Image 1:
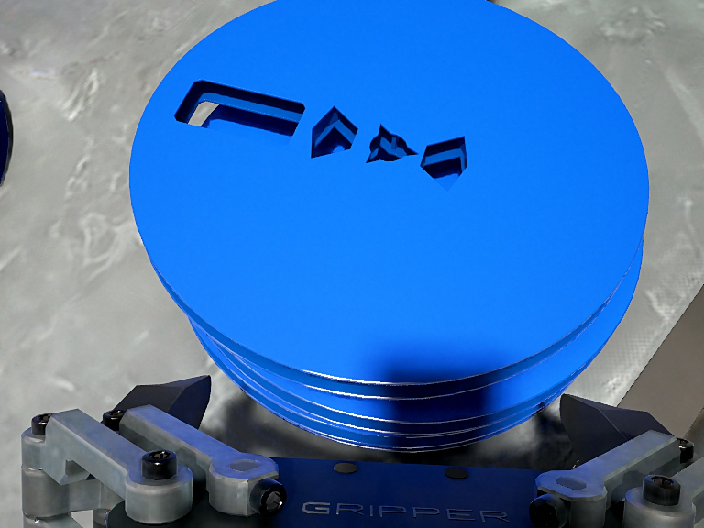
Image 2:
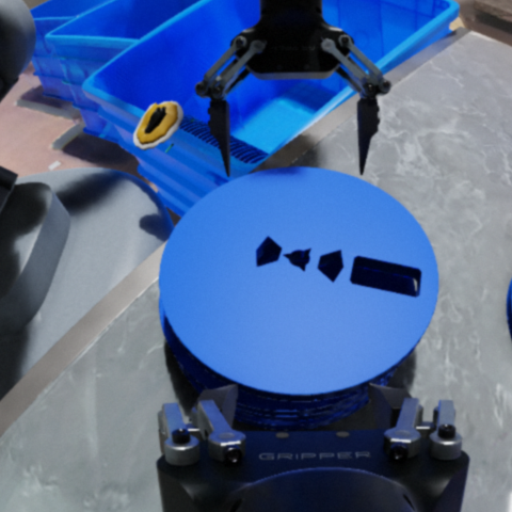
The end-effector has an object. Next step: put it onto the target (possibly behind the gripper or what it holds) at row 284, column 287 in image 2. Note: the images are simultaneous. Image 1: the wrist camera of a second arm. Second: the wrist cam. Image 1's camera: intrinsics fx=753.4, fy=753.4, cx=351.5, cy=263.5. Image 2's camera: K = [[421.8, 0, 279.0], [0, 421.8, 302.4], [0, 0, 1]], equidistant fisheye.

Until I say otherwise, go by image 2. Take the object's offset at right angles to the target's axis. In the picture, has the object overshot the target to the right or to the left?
It has overshot to the right.
